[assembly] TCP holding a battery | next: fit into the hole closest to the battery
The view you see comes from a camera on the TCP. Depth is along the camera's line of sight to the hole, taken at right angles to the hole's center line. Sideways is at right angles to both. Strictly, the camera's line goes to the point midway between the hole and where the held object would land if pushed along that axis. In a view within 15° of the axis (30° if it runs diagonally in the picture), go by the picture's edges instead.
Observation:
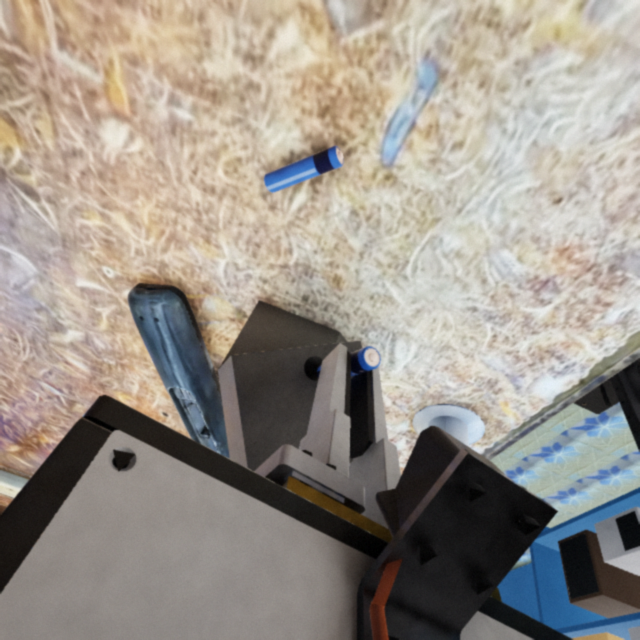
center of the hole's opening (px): (315, 368)
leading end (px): (324, 374)
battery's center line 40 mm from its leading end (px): (369, 358)
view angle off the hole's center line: 26°
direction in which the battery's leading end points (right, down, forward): [-0.48, 0.29, 0.83]
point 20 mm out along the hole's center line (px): (331, 360)
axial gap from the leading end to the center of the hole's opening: 4 mm
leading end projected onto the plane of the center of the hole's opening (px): (321, 375)
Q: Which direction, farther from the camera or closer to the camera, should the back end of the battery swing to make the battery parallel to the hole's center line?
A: closer
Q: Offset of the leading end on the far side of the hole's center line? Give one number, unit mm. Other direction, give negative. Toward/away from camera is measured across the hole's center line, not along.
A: 1
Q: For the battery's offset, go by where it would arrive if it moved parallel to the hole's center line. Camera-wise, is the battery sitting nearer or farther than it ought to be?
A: farther
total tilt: 5°
